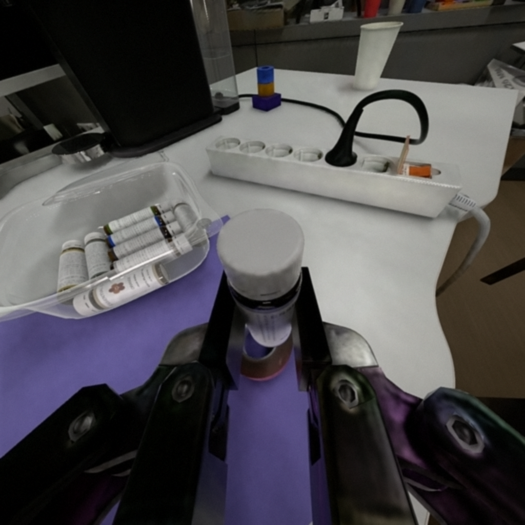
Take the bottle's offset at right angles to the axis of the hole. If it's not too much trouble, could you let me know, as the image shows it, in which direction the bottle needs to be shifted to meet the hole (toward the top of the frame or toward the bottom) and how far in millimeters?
Toward the top of the frame, 1.2 mm
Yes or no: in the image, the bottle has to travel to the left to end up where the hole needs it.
Yes
